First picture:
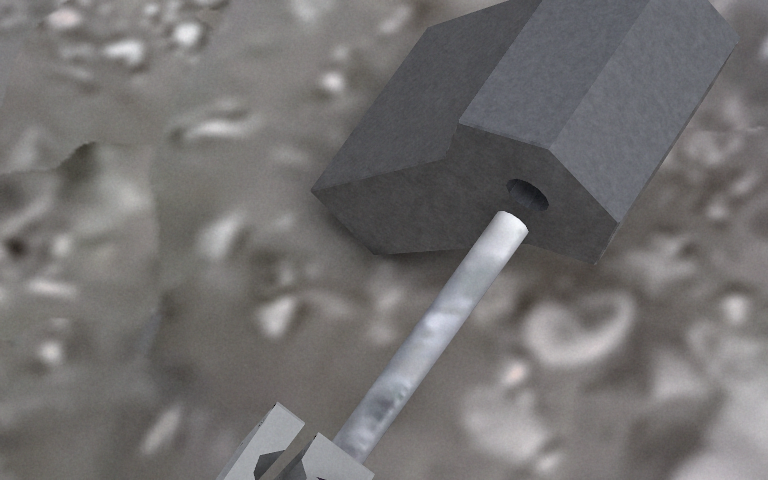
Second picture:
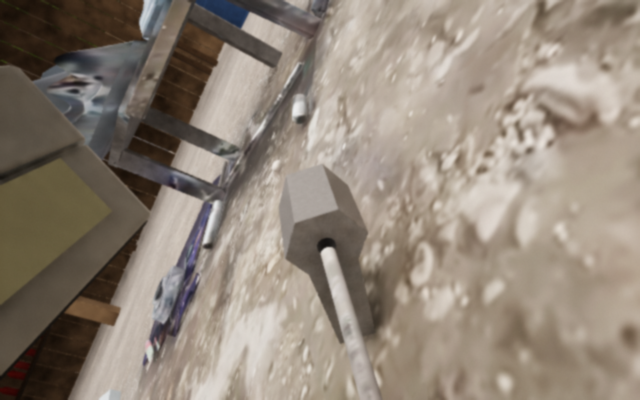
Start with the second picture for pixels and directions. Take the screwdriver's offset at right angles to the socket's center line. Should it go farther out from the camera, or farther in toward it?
Farther out from the camera, 2 mm.
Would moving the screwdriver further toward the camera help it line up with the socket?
No
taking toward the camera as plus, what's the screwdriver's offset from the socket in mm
+2 mm
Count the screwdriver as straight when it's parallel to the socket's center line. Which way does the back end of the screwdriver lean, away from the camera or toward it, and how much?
Away from the camera, 6 degrees.
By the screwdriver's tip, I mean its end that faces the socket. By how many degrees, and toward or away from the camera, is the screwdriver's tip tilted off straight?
6 degrees, toward the camera.
